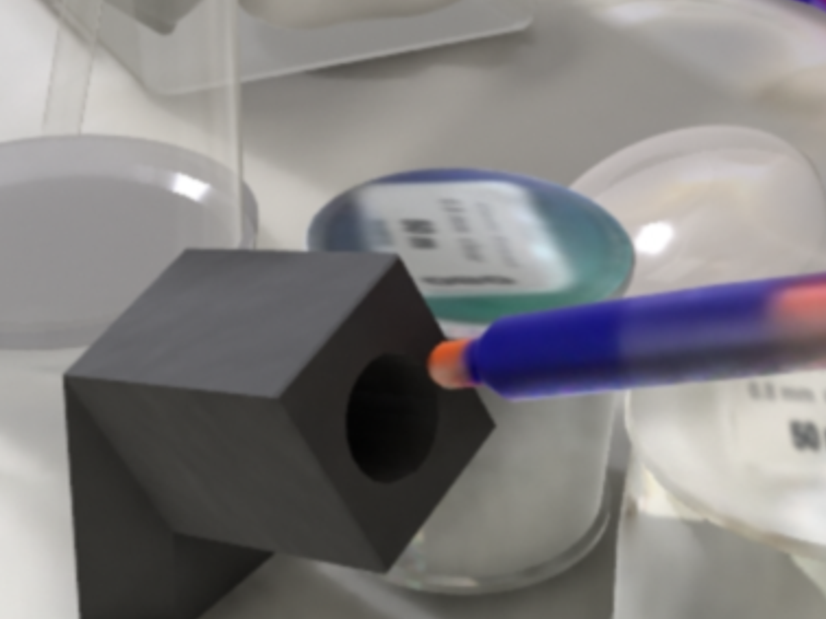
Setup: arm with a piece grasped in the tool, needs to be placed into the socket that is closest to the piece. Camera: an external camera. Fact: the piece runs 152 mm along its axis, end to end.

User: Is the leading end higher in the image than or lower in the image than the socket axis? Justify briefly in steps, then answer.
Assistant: Leading end at (438, 366), socket at (393, 417)
Gap along the axis ≈ 3.0 mm
Pushed straight in, it lands at (420, 364)
Its miss has a component of 55.3 px up in the image
Scale that way ≈ 8.34 px/mm
Offset = 55.3 / 8.34 = 6.6 mm
Answer: higher
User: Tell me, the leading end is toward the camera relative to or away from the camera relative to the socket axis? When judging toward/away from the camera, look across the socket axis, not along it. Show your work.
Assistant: Leading end at (438, 366), socket at (393, 417)
Gap along the axis ≈ 3.0 mm
Pushed straight in, it lands at (420, 364)
Its miss has a component of 22.1 px away from the camera
Scale that way ≈ 5.76 px/mm
Offset = 22.1 / 5.76 = 3.8 mm
Answer: away
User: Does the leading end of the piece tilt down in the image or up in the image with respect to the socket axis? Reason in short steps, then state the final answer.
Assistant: Leading end at (438, 366)
50 mm back along its center line: (792, 326)
If it were straight, that would be at (796, 395)
The difference has a component of 68.8 px up in the image
At about 9.9 px/mm, that's 68.8 / 9.9 = 6.9 mm
Its back end leans asin(6.9 / 50) = 8° that way, so its leading end points down in the image
Answer: down
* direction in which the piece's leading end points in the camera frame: [-0.73, 0.16, 0.67]
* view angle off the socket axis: 45 degrees
